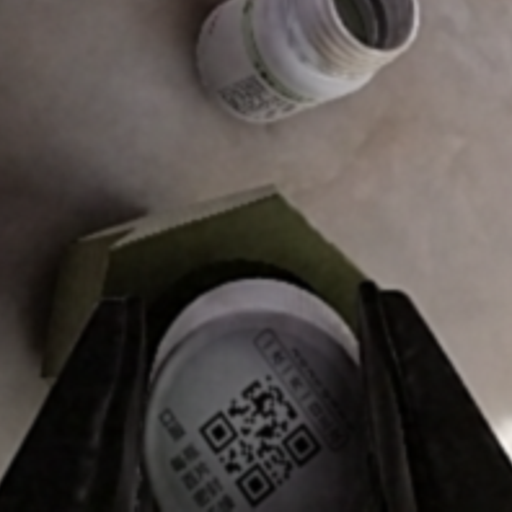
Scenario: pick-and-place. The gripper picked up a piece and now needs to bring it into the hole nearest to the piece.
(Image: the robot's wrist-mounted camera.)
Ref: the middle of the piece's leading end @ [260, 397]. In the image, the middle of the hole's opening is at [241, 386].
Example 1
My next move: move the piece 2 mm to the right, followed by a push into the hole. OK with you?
Not yet. That move goes the wrong way. Tilt the piece's tail end 5° toward the top of the picture, pivoting on its leading end. Shift the piece 2 mm to the left. Then push it straight in.
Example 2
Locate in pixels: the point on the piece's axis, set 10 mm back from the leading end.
[259, 433]
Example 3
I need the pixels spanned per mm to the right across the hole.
8.2
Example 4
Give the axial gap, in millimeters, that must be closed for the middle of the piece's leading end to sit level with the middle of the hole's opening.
Hard to tell when looking along the axis: probably 0 to 7 mm. A look from the side would help.
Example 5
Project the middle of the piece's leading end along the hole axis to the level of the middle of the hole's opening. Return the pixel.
[259, 389]
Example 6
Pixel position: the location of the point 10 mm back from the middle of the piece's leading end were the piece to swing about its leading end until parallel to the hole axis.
[261, 424]
